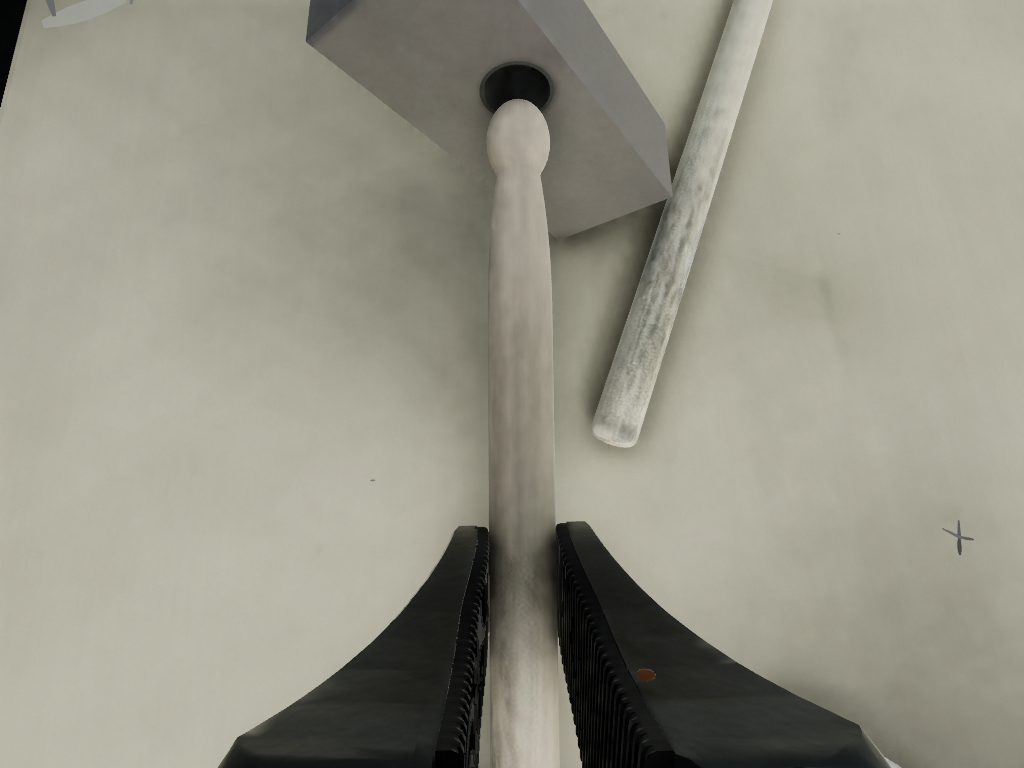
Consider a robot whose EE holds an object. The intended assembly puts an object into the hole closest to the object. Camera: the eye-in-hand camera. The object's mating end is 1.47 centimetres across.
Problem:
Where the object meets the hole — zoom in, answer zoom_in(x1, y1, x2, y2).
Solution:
zoom_in(360, 10, 670, 320)
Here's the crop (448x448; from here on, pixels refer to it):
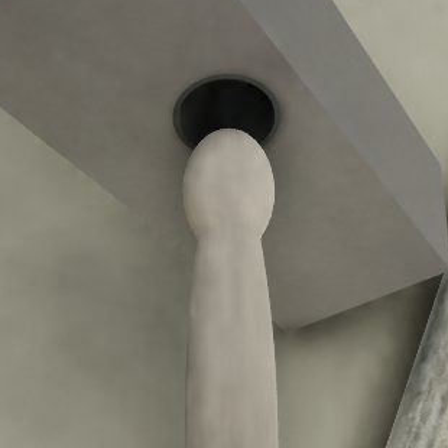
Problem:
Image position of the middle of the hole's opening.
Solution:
[226, 119]
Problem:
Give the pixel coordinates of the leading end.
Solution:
[227, 134]
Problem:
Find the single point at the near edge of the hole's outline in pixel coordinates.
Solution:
[225, 78]
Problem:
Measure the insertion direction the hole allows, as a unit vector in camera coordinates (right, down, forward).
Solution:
[-0.02, -0.96, 0.27]
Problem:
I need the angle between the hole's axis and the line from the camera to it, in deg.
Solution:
46
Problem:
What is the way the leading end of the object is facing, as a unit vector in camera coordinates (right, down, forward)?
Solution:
[-0.01, -1.00, 0.09]
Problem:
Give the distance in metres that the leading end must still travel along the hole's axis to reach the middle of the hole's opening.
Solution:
0.003 m
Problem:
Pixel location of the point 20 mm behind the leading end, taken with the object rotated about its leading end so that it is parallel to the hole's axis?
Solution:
[230, 241]
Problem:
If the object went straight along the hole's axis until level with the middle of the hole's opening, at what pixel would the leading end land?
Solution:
[227, 121]
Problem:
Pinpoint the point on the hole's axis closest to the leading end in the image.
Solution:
[226, 132]
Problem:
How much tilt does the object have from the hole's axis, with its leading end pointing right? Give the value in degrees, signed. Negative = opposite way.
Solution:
1
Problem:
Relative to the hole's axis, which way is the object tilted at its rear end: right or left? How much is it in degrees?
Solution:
1° left
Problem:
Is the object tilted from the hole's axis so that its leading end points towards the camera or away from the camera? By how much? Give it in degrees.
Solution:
11° towards
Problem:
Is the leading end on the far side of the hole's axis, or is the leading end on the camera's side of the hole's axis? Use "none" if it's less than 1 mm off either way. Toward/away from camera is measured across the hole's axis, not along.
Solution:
none
